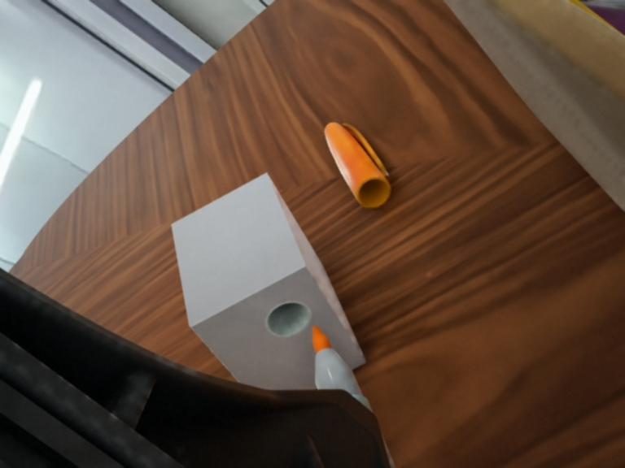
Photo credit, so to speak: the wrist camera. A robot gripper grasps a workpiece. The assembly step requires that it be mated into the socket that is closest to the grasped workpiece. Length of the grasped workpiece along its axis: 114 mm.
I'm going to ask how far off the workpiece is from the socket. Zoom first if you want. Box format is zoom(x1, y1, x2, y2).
zoom(250, 280, 390, 420)
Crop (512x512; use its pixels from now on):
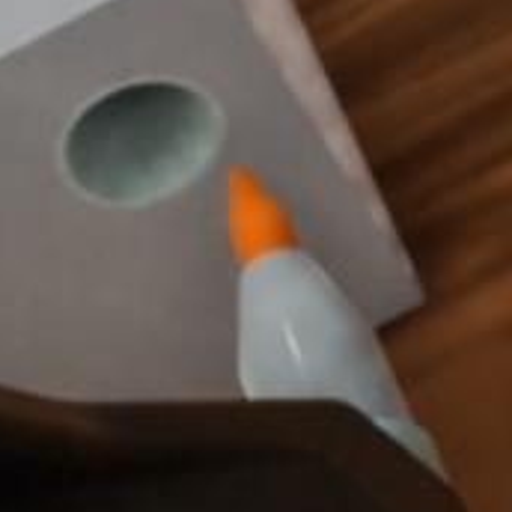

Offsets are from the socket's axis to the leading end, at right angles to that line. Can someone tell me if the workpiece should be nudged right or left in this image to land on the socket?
It should be nudged left.

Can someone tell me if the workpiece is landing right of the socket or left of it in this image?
It's landing right of it.

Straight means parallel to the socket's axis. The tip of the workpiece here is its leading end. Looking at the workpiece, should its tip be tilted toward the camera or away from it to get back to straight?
away

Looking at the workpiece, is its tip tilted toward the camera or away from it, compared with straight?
toward

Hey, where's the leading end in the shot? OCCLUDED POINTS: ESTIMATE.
(236,165)

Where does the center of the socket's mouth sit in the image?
(141,142)

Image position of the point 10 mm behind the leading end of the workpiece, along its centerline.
(277,277)

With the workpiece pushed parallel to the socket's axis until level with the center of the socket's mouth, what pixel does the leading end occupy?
(219,121)
